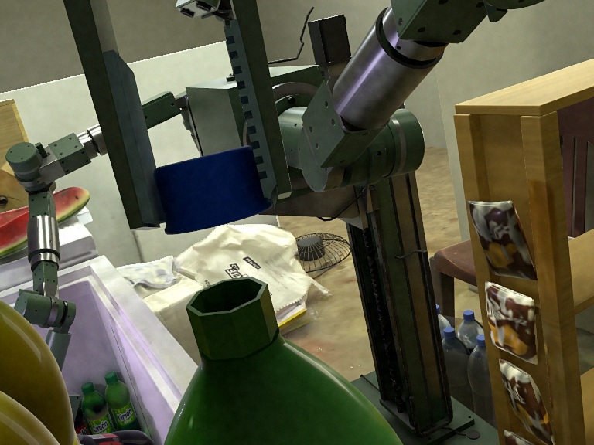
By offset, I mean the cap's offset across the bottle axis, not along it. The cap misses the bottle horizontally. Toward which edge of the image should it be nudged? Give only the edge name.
left

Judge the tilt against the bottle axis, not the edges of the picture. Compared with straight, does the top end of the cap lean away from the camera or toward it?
away

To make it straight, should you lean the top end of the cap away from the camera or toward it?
toward

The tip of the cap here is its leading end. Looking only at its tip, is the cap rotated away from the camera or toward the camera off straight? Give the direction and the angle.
Toward the camera, 10.2°

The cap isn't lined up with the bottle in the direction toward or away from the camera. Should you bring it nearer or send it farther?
Farther

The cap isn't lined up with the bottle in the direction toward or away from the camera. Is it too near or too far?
Too near
